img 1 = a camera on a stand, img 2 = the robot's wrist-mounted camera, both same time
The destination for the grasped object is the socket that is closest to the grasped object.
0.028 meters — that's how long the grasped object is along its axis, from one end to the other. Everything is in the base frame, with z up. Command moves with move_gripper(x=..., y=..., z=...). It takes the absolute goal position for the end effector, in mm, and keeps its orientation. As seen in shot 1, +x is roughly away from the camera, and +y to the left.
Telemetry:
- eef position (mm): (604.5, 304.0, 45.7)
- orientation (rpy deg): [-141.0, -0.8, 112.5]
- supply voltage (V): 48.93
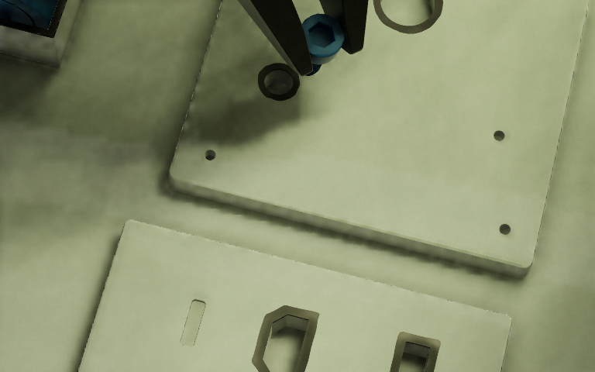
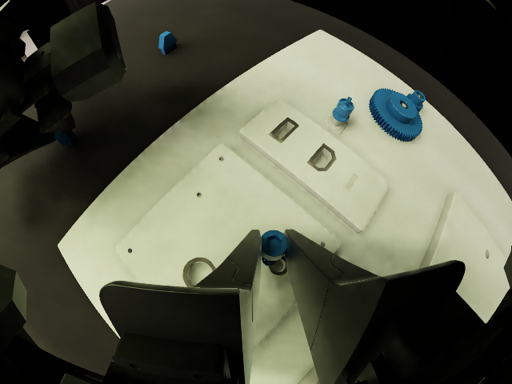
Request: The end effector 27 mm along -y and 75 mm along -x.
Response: move_gripper(x=529.5, y=277.0, z=45.7)
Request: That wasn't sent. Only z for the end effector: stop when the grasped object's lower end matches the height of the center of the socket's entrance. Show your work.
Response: Now at (604.5, 304.0, 45.7)
Move by (0.0, 0.0, -12.3)
x: 604.5 + 0.0 = 604.5
y: 304.0 + 0.0 = 304.0
z: 45.7 - 12.3 = 33.4
Answer: move_gripper(x=604.5, y=304.0, z=33.4)
